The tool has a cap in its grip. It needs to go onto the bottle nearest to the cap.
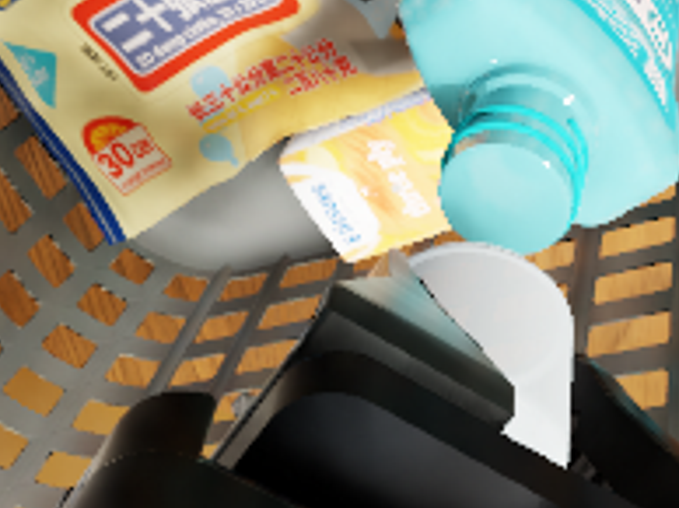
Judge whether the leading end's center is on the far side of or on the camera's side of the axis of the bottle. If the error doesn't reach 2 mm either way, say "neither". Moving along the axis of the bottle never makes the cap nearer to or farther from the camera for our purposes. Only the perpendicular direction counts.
far side

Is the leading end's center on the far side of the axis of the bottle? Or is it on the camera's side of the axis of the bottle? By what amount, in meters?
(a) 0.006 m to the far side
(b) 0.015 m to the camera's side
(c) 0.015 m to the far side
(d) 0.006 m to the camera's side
a

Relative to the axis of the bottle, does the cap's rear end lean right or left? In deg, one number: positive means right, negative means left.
+8

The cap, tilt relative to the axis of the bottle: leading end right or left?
left
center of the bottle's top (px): (502, 204)
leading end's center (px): (473, 309)
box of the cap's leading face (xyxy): [388, 242, 559, 371]
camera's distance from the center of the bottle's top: 19.0 cm
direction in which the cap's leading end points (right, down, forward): [0.10, -0.49, 0.86]
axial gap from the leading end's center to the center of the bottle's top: 0.024 m
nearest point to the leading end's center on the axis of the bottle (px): (475, 285)
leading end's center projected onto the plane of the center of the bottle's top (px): (500, 227)
